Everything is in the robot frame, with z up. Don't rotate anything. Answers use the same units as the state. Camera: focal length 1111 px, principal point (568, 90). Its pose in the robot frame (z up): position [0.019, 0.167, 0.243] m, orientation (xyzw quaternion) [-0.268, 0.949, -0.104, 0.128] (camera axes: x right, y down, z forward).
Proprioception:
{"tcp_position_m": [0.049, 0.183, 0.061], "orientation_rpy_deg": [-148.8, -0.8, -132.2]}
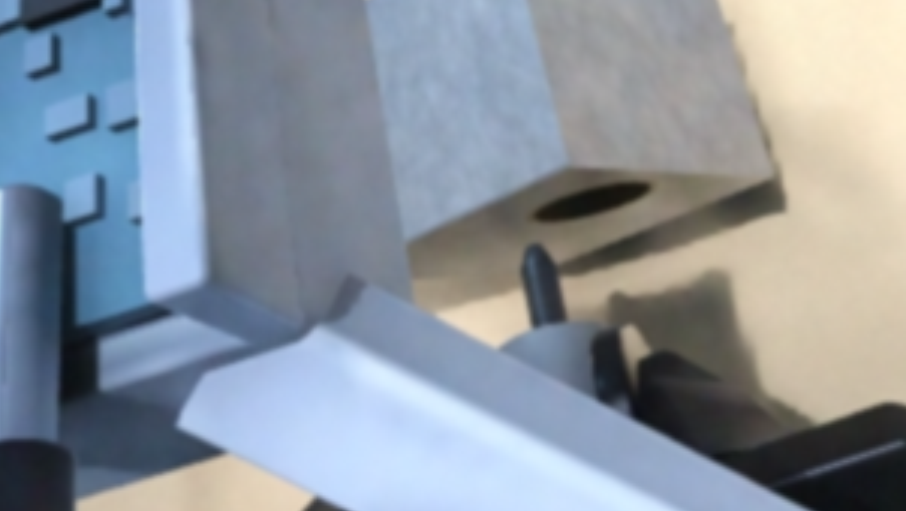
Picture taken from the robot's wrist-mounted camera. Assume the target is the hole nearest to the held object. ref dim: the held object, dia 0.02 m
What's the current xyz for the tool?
[0.049, 0.183, 0.061]
